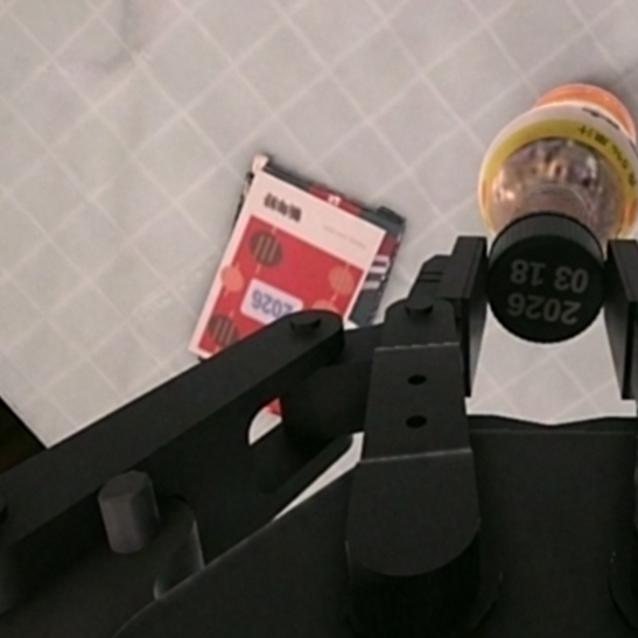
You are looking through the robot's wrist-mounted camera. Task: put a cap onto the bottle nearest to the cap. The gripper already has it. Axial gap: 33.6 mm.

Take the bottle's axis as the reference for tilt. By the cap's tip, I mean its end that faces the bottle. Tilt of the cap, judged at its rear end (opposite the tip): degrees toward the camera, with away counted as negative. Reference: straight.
-2.0°
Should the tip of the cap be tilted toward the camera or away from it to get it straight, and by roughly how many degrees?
Away from the camera, 2.0°
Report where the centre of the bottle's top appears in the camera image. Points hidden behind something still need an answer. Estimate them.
[547, 235]
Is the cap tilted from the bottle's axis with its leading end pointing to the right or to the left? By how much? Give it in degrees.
6.4° left
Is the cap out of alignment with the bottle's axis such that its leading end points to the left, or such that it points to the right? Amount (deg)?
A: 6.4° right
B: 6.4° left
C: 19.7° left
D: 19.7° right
B
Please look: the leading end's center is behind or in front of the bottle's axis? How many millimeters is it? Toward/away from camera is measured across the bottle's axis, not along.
2.9 mm in front
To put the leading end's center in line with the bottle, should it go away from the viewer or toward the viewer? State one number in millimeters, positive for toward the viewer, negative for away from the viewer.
-2.9
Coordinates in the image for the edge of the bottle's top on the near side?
[558, 197]
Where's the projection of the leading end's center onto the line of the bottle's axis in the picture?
[535, 272]
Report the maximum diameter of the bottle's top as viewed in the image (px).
80
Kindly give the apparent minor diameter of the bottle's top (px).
76
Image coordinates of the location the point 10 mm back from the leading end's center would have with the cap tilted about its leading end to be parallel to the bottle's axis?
[542, 278]
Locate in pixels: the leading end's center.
[546, 264]
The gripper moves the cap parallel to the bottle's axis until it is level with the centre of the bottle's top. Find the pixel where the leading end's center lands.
[556, 228]
